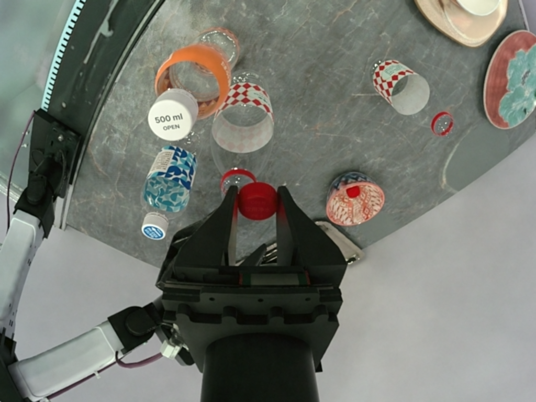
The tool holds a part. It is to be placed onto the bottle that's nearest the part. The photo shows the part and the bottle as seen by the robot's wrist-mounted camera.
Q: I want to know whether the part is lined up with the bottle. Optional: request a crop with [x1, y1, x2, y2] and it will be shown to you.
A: [190, 140, 300, 250]
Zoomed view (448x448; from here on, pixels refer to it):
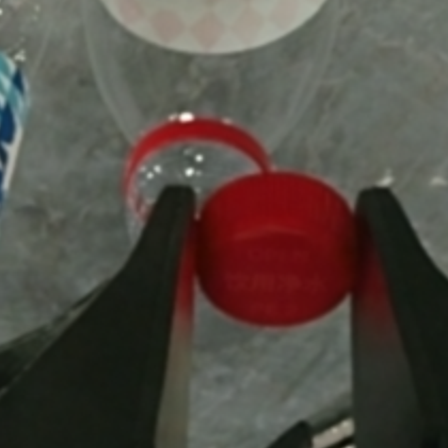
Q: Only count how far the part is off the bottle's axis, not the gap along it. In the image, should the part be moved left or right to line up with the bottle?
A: Left
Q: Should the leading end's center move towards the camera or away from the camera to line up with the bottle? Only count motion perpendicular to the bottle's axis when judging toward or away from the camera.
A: away
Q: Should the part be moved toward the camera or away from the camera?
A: away from the camera
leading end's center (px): (275, 229)
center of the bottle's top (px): (195, 236)
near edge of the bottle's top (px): (194, 187)
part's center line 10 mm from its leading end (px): (276, 270)
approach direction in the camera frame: [-0.04, -0.72, 0.69]
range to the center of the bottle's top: 18.6 cm
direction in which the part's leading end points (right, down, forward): [-0.03, -0.72, 0.69]
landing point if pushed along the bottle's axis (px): (275, 225)
